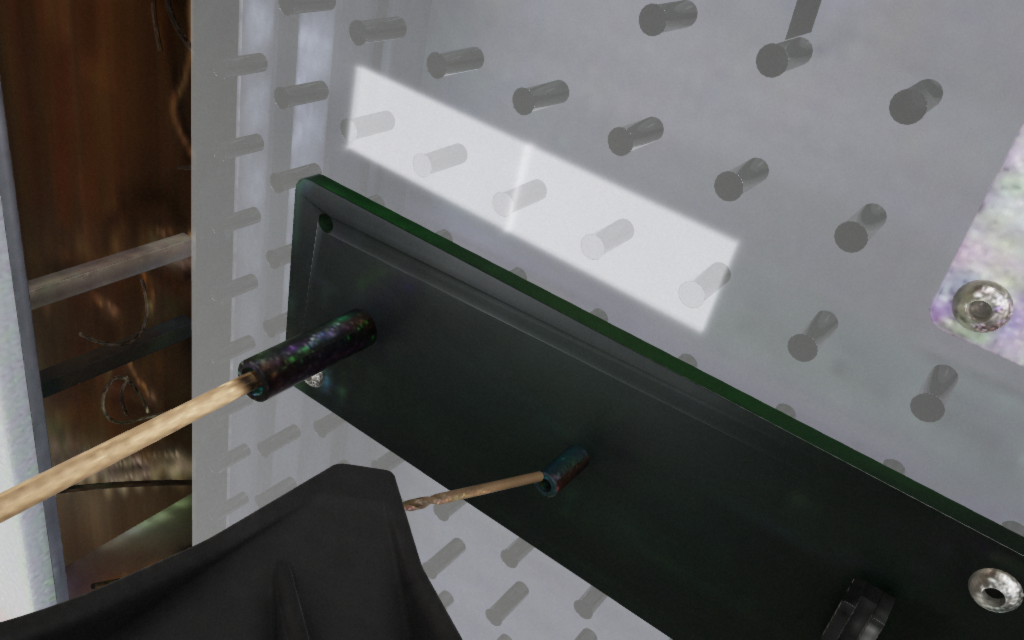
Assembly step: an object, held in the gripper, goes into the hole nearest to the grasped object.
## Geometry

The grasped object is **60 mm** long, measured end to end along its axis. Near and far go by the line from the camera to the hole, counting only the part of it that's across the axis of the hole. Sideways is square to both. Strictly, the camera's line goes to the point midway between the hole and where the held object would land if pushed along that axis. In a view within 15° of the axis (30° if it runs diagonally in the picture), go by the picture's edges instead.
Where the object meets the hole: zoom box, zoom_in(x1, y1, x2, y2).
zoom_in(460, 420, 630, 590)
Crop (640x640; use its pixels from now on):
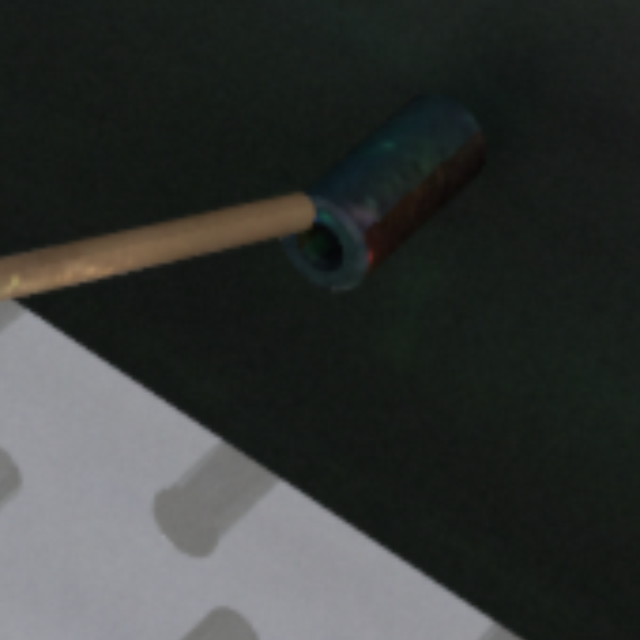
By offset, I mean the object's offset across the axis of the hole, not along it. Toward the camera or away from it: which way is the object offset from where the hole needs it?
Toward
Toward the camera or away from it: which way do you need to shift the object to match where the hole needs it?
Away
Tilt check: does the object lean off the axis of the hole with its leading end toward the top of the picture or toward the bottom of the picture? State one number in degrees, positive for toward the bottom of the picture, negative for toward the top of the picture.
19
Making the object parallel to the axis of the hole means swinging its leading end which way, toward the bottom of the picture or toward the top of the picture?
Up
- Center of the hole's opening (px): [320, 246]
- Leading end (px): [303, 211]
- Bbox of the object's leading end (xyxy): [290, 192, 317, 230]
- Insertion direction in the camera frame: [0.57, -0.34, 0.75]
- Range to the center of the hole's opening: 20.5 cm
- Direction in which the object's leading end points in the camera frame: [0.72, -0.04, 0.69]
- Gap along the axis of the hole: 2 mm
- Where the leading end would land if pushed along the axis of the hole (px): [319, 197]
